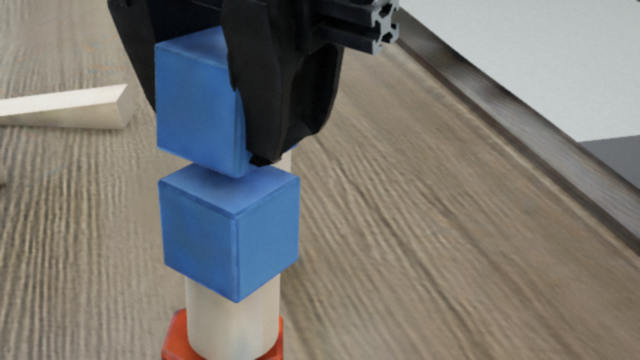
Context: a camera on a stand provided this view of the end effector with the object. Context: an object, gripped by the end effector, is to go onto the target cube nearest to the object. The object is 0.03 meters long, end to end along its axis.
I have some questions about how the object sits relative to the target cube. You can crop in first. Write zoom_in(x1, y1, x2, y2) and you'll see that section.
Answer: zoom_in(90, 50, 330, 290)
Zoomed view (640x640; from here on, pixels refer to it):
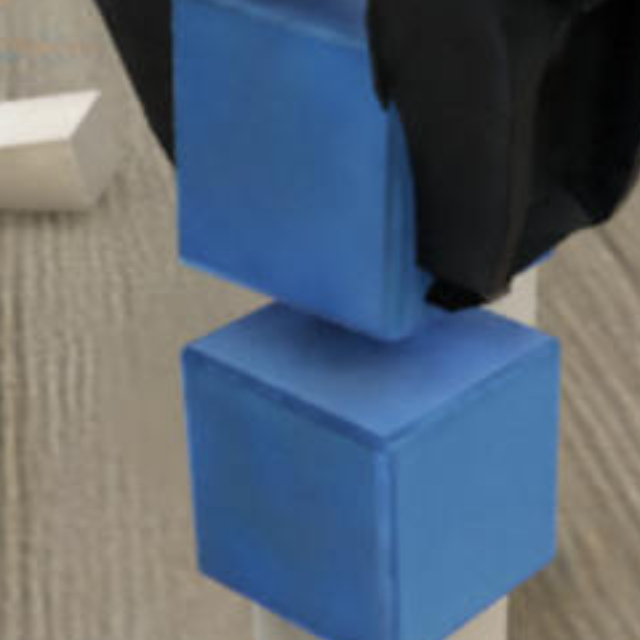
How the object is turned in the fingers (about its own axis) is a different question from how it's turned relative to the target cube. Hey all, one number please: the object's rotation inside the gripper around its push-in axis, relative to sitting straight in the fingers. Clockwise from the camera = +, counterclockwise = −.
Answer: -6°
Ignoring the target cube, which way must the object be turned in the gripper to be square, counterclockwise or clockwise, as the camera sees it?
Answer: It must be turned clockwise in the gripper.
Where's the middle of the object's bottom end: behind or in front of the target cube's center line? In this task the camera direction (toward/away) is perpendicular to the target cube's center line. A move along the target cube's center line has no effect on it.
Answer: behind
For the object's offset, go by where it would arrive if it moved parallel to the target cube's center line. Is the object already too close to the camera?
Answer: No
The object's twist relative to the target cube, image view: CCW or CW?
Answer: CCW
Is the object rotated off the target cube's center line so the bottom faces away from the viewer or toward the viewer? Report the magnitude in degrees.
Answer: toward, 2 degrees
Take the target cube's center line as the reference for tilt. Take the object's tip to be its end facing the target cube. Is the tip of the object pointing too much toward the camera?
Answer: Yes
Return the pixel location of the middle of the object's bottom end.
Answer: (369, 261)
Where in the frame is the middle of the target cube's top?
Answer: (372, 341)
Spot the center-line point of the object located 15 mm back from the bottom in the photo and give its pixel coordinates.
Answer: (373, 128)
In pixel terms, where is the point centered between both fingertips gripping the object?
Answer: (394, 198)
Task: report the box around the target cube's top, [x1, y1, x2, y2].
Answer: [171, 253, 567, 446]
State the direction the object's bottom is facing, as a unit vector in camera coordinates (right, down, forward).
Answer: [-0.08, 0.89, 0.45]
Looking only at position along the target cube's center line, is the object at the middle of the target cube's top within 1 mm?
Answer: no
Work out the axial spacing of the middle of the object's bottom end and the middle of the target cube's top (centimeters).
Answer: 0.54 cm
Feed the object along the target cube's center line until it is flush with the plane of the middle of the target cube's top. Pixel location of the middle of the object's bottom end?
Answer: (371, 305)
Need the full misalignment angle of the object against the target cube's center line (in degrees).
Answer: 4 degrees
